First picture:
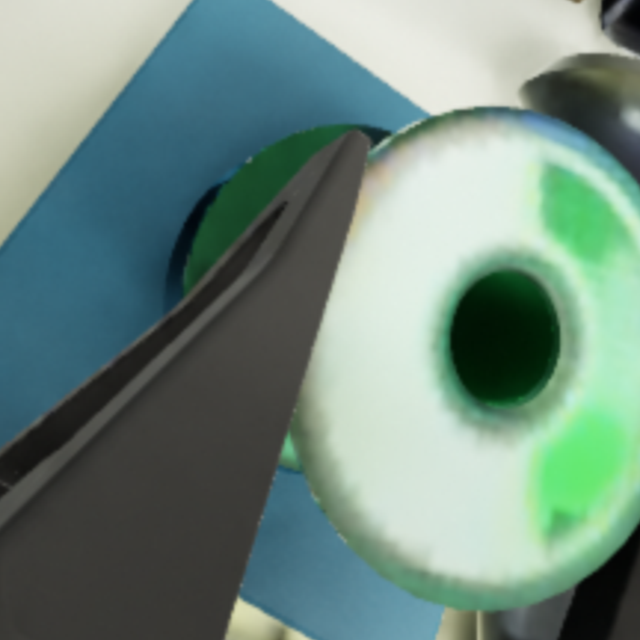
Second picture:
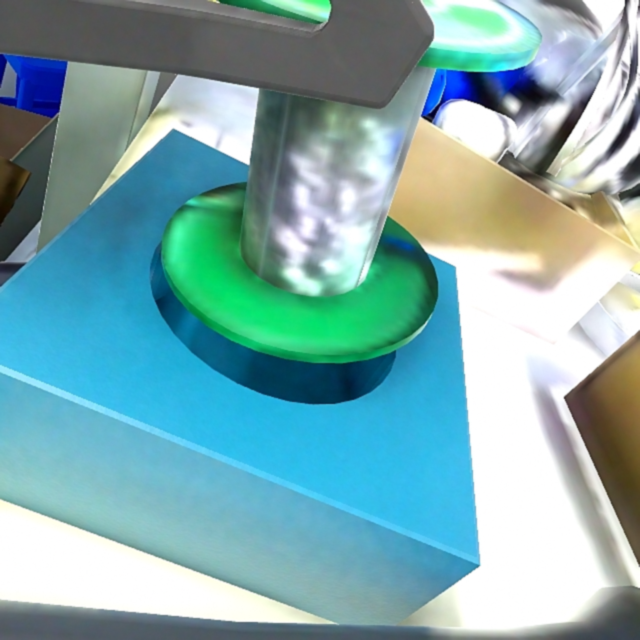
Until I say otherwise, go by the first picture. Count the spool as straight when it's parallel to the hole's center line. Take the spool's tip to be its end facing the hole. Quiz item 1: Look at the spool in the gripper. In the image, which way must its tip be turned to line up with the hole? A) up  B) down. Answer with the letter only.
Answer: B
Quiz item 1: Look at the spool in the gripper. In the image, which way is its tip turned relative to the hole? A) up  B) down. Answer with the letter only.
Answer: A
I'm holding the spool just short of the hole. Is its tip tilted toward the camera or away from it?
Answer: Away from the camera.
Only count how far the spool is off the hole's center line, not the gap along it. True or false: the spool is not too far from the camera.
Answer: False
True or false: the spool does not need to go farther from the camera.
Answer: True
